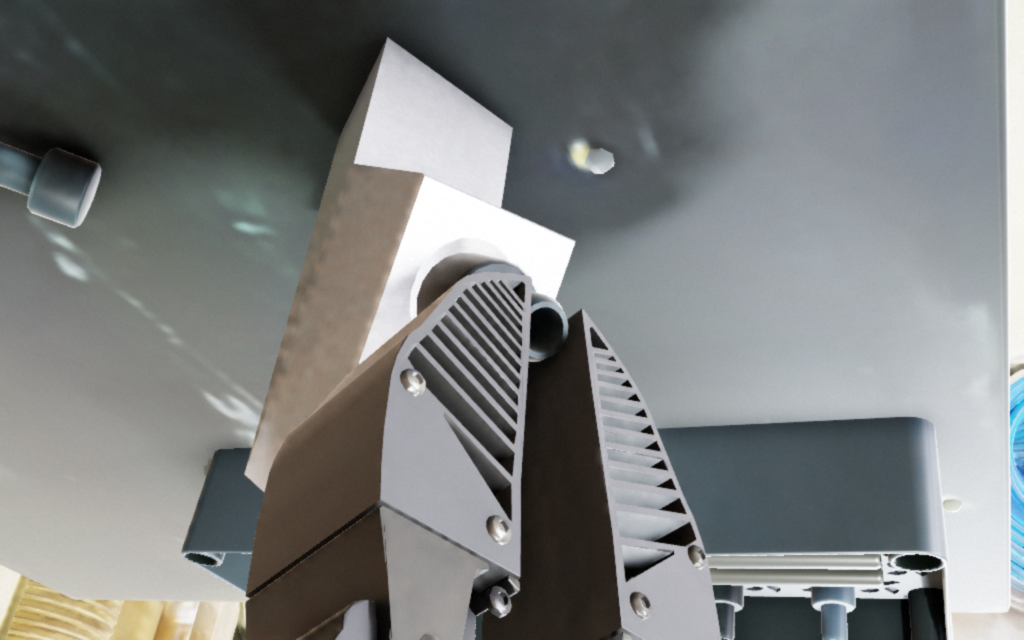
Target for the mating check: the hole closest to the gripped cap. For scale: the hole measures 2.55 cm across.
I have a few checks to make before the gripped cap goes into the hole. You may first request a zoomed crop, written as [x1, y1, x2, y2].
[270, 110, 590, 430]
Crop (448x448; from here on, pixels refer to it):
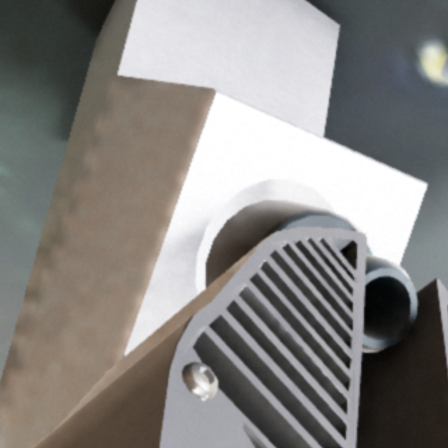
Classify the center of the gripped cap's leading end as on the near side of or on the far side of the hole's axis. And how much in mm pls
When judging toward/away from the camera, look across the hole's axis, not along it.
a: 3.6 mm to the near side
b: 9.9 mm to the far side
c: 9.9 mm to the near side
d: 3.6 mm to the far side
a
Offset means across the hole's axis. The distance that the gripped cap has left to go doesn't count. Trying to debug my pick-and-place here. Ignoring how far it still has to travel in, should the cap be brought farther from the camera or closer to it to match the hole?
Farther
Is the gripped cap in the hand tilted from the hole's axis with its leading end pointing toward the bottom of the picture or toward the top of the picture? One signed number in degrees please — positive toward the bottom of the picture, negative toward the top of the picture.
0.1
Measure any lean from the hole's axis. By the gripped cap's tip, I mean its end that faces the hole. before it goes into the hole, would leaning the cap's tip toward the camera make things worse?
no
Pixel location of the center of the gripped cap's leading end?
[268, 270]
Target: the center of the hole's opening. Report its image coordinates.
[274, 266]
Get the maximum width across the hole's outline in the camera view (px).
178
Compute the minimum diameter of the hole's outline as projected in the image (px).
147
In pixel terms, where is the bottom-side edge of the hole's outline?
[246, 351]
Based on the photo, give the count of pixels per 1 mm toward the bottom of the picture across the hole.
6.9
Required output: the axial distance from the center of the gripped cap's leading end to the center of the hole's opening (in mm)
4.4
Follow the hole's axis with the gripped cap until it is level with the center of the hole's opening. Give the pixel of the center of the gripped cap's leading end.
[252, 265]
